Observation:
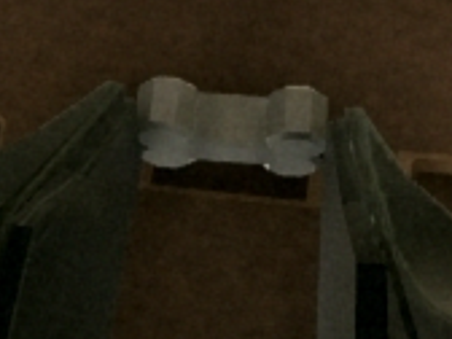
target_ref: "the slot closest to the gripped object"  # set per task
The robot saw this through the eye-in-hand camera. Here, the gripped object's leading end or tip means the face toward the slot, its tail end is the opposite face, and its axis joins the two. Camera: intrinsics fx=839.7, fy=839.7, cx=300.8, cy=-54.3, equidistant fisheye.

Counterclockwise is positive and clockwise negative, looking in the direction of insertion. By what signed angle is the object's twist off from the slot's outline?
+2°
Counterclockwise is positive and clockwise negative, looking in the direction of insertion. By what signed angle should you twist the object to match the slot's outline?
-2°
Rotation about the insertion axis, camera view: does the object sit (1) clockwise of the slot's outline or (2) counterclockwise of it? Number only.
2
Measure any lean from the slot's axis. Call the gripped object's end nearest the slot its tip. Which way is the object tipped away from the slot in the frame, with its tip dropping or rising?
dropping
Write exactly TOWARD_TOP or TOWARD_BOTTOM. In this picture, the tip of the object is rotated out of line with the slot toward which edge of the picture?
TOWARD_BOTTOM
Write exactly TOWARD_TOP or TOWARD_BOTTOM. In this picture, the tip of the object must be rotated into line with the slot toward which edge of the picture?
TOWARD_TOP
